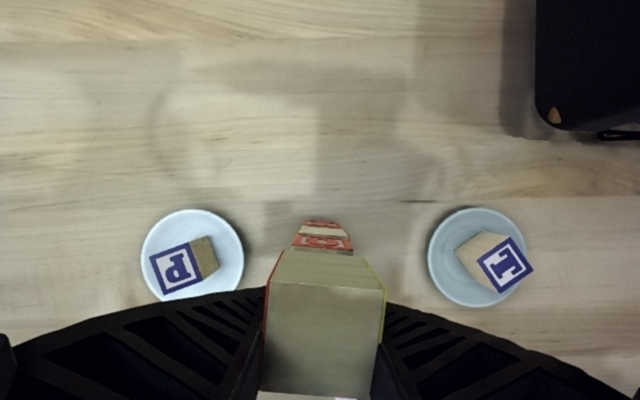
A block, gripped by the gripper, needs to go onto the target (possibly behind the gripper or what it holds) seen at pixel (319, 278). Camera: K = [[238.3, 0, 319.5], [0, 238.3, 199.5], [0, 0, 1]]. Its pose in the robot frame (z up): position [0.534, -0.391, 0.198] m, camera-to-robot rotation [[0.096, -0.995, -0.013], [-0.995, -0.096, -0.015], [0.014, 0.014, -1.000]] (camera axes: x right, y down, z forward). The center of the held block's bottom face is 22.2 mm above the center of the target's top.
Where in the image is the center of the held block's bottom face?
(319, 291)
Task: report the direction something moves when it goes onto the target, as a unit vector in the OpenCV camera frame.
[-0.01, -0.01, 1.00]
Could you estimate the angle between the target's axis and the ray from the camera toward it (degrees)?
19°
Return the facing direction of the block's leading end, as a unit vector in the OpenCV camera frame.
[-0.02, -0.06, 1.00]
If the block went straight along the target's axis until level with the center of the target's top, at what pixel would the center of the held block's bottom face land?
(319, 272)
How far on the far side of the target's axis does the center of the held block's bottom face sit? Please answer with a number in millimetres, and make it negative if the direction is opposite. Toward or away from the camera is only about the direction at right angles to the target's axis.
-3.2
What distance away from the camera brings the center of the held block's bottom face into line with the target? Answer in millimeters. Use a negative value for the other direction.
3.2
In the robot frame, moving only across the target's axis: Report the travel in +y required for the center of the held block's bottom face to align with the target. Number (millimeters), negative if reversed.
-0.6
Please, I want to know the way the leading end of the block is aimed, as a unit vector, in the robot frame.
[0.05, 0.01, -1.00]
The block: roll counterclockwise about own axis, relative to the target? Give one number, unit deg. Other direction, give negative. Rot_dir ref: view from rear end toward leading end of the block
0
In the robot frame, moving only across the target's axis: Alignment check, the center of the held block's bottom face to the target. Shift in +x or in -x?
-x
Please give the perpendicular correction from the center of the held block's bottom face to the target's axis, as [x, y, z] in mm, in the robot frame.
[-3.1, -0.6, 0.0]
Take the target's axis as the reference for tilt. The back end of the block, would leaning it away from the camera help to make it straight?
No
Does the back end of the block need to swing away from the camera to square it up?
No
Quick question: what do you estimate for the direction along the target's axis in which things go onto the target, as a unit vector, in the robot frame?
[0.00, 0.00, -1.00]
